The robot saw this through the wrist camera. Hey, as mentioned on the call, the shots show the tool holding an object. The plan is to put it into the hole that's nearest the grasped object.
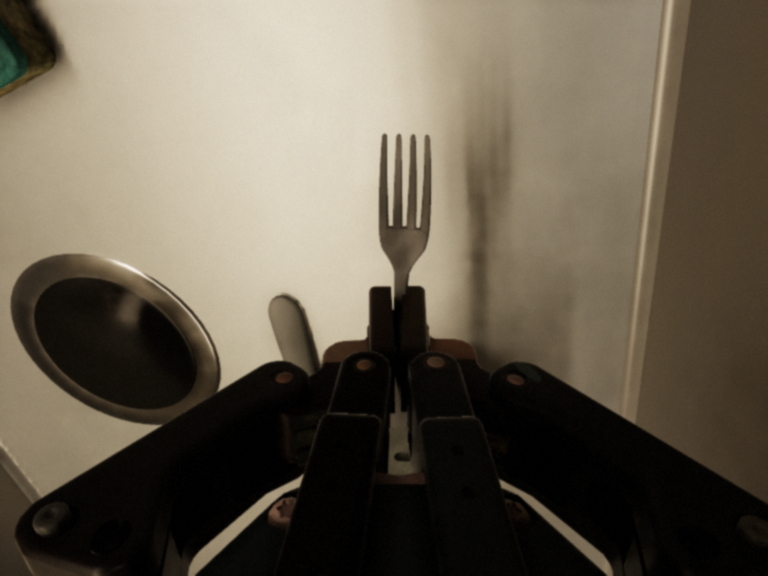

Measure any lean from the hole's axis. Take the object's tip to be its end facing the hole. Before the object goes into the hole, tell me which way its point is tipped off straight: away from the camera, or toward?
Toward
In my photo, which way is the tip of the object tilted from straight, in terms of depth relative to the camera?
Toward the camera
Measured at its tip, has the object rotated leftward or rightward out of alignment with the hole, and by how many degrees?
Leftward, 10°
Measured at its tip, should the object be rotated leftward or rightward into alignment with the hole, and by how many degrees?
Rightward, 10°
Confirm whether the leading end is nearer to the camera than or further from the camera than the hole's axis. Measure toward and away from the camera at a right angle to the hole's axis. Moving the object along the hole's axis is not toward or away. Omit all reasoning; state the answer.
Further
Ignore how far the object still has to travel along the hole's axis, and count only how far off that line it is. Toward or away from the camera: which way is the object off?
Away from the camera
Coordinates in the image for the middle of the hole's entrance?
[404, 456]
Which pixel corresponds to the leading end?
[398, 427]
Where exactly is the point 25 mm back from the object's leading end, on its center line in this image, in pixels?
[399, 369]
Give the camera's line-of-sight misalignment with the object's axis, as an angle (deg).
48 deg
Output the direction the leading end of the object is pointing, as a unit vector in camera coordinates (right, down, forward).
[0.00, 0.89, 0.46]
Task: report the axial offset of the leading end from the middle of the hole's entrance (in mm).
12 mm
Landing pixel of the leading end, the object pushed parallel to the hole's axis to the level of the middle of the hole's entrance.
[403, 450]
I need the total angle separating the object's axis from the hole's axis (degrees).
10 deg
